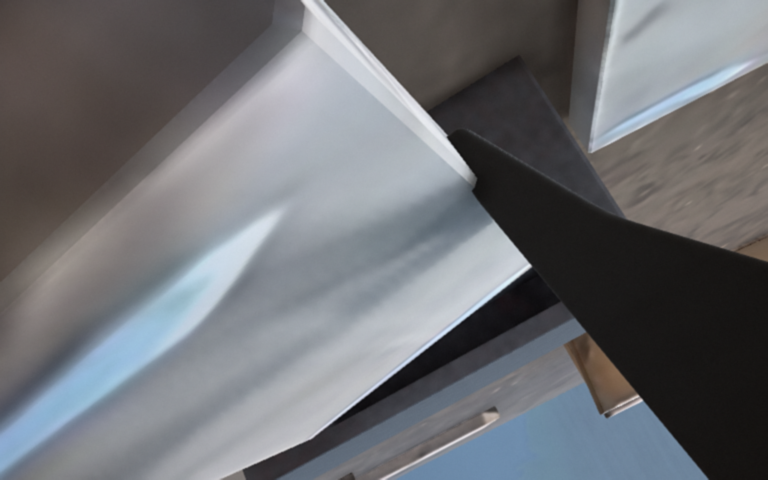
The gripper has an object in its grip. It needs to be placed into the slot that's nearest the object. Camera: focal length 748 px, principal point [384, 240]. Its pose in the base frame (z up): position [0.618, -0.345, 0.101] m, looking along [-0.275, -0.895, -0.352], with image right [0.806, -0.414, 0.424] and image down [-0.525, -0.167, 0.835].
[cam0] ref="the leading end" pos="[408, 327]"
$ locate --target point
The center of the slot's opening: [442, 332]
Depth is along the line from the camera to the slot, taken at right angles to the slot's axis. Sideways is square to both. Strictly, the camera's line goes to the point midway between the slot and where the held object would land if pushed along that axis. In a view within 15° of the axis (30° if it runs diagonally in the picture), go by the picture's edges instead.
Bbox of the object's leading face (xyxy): [279, 207, 549, 440]
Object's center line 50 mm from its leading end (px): [340, 334]
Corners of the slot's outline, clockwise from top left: [306, 376], [561, 232], [592, 283], [329, 428]
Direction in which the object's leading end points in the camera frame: [0.29, 0.08, 0.95]
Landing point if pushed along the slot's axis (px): [420, 332]
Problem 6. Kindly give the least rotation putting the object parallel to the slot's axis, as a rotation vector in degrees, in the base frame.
[-8, 1, -2]
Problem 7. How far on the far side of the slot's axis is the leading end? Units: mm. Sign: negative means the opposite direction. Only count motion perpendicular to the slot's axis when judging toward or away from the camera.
6
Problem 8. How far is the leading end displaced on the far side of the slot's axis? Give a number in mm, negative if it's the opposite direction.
6
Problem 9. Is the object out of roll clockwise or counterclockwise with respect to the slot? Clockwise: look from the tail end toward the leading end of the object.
Counterclockwise
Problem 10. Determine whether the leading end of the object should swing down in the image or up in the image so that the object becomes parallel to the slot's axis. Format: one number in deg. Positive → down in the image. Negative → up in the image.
7.1
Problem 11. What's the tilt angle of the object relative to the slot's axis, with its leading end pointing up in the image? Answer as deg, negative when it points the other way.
7.1
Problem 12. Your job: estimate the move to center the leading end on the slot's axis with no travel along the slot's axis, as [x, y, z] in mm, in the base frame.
[5.3, -0.6, 3.1]
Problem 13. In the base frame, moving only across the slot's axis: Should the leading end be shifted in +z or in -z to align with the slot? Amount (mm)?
+z, 3 mm
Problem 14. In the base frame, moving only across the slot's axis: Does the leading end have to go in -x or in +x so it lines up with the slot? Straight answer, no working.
+x
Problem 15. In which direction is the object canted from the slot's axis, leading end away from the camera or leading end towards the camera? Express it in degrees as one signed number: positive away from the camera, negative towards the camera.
5.1
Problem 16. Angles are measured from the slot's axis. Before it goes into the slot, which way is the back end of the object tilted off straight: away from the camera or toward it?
The back end is tilted 5.1° toward the camera.
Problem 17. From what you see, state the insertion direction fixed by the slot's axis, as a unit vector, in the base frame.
[-0.12, -0.99, 0.00]
